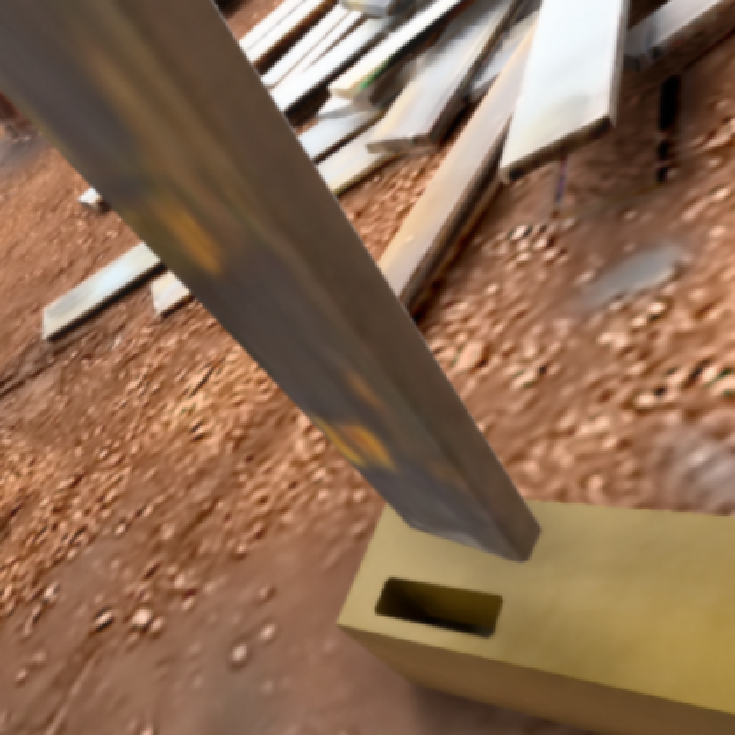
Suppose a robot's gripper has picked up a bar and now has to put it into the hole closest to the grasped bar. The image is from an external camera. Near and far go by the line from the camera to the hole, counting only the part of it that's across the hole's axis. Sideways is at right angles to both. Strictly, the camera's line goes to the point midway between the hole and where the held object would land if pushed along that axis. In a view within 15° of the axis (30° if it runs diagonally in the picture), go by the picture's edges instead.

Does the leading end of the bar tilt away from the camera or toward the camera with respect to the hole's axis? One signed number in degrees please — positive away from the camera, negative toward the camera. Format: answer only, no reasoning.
1

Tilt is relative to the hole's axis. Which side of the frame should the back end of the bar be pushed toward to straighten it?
Right

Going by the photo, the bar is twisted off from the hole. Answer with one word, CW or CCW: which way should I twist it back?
CCW

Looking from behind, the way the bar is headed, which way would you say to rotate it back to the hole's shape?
Counterclockwise.
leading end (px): [471, 526]
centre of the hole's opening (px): [436, 605]
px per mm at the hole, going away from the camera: 5.4
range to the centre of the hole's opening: 10.5 cm
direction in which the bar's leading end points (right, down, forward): [0.43, 0.54, 0.72]
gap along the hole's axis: 11 mm
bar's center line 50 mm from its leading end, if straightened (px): [277, 253]
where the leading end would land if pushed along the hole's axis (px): [496, 560]
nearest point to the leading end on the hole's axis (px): [406, 574]
